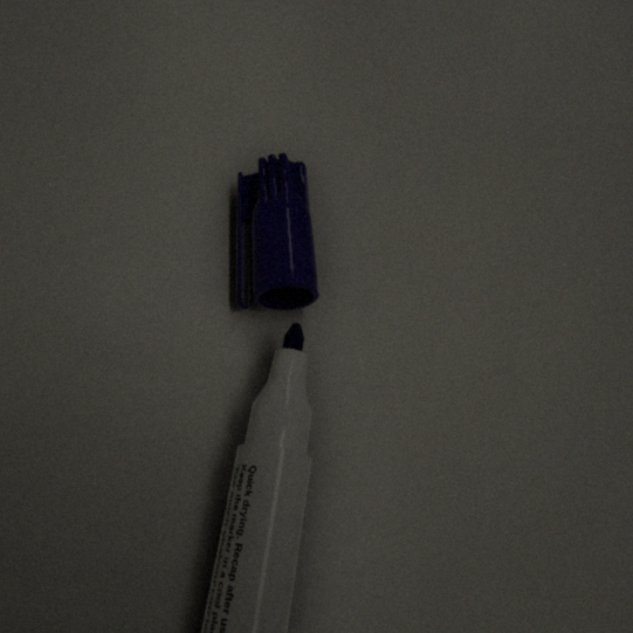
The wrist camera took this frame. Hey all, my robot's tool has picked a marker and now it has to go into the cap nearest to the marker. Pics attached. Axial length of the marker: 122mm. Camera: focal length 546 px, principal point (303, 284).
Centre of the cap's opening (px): (286, 298)
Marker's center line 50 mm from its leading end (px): (254, 572)
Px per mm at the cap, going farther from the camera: 1.7
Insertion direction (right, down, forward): [-0.07, -0.90, 0.43]
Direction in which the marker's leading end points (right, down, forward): [0.15, -0.88, 0.45]
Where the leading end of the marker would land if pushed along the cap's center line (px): (294, 288)
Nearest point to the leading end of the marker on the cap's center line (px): (288, 332)
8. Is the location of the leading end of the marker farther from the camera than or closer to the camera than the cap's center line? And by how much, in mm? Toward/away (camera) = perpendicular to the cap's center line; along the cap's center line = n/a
Closer, 5.4 mm
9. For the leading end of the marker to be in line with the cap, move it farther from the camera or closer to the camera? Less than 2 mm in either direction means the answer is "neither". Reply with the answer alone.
Farther
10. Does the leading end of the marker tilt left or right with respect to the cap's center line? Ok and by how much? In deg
Right, 12°
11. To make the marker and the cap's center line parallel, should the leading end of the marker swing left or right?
Left
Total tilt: 13°
